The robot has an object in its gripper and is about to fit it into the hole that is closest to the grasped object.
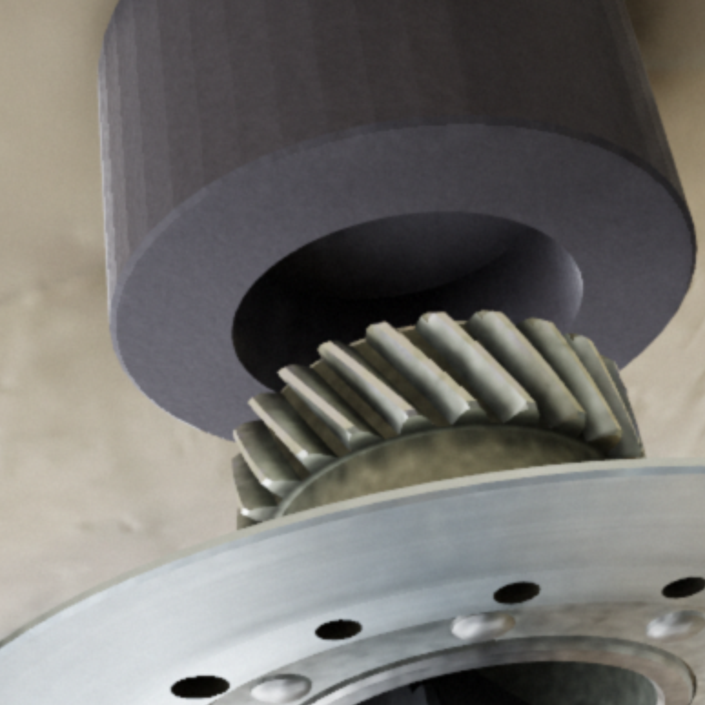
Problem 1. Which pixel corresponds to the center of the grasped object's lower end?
[429, 425]
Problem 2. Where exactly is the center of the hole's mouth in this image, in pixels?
[409, 323]
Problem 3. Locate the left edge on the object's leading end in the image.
[240, 459]
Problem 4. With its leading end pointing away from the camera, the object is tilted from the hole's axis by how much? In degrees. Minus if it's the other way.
6
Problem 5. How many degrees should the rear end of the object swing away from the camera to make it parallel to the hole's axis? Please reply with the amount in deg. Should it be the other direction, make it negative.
6
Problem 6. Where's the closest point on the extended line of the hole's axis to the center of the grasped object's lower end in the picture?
[434, 470]
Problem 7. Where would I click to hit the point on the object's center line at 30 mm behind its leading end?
[469, 655]
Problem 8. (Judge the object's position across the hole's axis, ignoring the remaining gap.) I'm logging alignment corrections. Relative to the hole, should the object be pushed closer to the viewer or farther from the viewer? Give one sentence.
It should be pushed farther from the viewer.
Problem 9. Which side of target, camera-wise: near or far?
Near.
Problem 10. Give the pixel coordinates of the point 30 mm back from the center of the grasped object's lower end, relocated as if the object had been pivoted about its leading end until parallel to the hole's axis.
[471, 664]
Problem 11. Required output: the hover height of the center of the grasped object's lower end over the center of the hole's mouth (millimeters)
22.7 mm
